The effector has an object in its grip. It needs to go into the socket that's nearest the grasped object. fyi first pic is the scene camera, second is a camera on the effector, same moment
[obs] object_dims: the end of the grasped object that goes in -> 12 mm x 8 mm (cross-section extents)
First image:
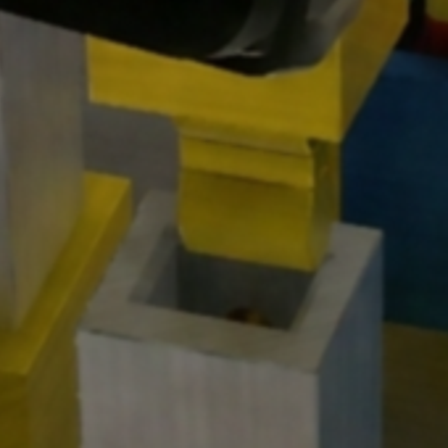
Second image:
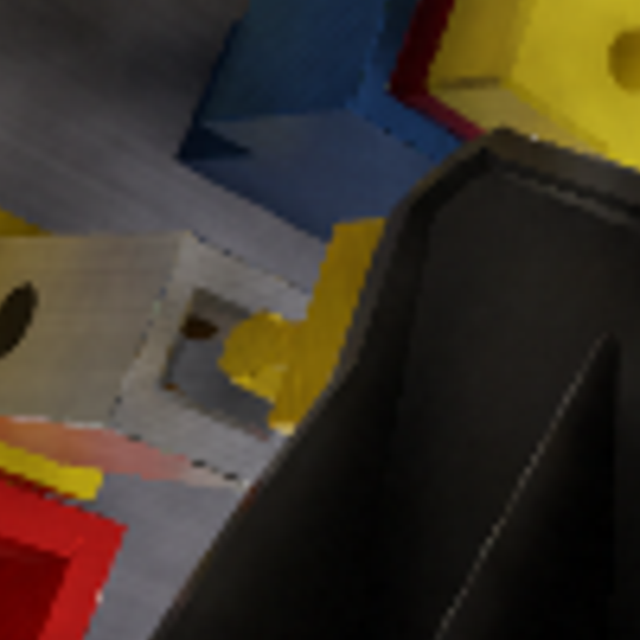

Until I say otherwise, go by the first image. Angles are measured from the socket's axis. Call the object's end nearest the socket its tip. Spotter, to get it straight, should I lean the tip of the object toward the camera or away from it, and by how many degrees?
Away from the camera, 3.3°
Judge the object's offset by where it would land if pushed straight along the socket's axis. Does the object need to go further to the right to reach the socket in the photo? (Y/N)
N
